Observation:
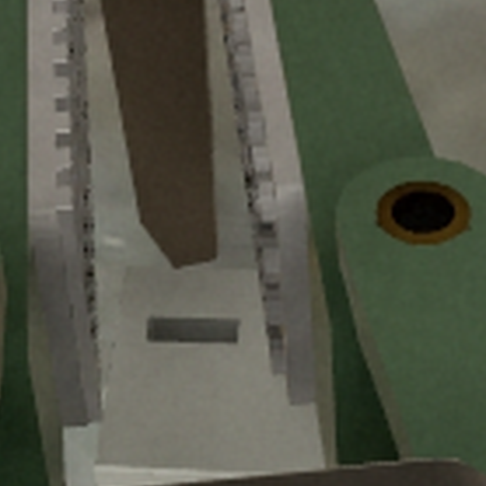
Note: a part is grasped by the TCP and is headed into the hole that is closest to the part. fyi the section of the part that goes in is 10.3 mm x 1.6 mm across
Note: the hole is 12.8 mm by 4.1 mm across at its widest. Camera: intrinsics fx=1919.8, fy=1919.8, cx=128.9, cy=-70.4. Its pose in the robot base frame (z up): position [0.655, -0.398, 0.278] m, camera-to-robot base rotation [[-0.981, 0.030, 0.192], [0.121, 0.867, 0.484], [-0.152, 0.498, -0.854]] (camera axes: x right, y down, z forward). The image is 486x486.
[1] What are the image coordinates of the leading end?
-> (182, 265)
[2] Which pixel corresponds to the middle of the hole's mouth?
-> (192, 330)
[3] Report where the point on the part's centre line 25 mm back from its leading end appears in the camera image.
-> (169, 154)
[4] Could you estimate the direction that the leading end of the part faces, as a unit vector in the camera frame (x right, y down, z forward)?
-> [0.08, 0.68, 0.73]
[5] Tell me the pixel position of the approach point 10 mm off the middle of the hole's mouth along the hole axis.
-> (185, 286)
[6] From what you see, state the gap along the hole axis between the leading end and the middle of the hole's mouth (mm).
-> 14
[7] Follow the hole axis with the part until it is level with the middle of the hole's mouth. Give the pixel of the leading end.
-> (193, 327)
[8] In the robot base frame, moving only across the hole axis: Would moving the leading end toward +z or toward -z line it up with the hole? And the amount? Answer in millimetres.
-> 0 mm
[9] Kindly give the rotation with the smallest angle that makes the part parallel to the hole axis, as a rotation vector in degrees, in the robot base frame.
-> [4, 1, 3]
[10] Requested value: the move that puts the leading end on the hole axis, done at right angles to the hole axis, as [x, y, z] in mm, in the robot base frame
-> [0.0, 0.1, 0.4]
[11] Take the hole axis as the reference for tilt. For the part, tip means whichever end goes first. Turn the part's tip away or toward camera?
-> toward
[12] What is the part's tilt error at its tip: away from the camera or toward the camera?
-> The tip is off by 5° away from the camera.
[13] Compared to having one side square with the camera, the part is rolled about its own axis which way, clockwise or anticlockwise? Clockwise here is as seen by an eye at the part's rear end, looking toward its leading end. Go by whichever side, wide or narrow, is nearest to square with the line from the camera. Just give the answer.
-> clockwise
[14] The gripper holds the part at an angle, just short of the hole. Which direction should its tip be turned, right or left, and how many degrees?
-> Right, 2 degrees
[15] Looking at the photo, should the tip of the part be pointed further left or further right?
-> It should be pointed further right.
